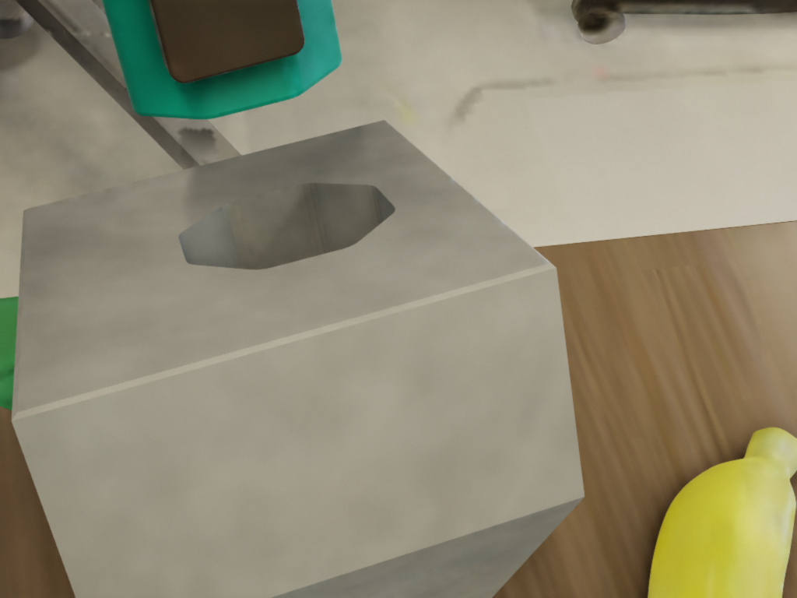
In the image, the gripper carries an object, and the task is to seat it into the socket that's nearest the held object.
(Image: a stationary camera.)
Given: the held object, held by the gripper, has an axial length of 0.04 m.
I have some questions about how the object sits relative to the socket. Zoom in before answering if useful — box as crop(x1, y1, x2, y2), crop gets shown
crop(40, 0, 450, 410)
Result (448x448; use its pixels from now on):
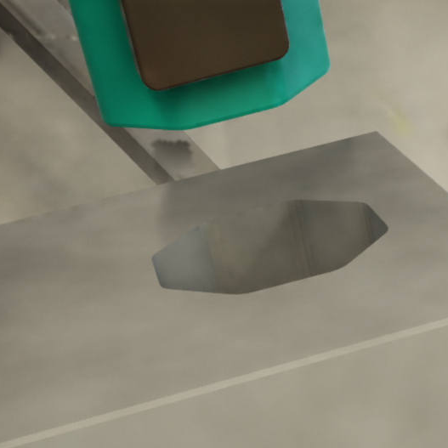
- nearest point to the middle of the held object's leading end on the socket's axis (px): (231, 80)
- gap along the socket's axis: 29 mm
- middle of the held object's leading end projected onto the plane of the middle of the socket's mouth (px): (250, 247)
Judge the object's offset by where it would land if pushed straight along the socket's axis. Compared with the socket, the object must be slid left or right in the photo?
Right
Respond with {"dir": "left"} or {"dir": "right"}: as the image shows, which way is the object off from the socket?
{"dir": "left"}
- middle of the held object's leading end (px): (212, 84)
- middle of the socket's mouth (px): (268, 243)
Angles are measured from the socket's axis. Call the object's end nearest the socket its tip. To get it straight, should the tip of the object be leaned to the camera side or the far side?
Lean it 5° to the camera side.
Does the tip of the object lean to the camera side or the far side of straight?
It leans to the far side, by 5°.
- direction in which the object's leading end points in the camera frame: [0.16, 0.85, 0.50]
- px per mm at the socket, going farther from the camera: 2.0
